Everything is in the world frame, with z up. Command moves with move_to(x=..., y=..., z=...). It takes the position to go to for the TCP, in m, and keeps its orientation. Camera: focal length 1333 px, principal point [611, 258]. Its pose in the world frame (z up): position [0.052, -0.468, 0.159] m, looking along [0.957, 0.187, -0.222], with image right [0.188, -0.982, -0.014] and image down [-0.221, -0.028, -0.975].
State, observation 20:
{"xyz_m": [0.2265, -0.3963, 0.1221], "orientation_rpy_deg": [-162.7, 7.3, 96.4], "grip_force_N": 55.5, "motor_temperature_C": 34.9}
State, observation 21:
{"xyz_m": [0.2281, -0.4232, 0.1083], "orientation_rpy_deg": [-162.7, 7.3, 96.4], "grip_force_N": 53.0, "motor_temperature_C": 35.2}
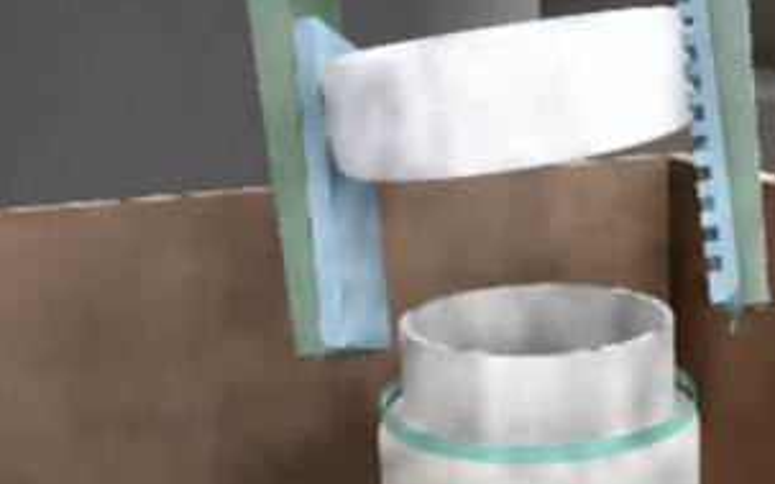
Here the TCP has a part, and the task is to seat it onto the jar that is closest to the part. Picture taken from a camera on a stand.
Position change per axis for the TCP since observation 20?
[0.0016, -0.0269, -0.0138]
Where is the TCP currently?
[0.2281, -0.4232, 0.1083]
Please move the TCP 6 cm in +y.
move_to(x=0.2281, y=-0.3632, z=0.1083)
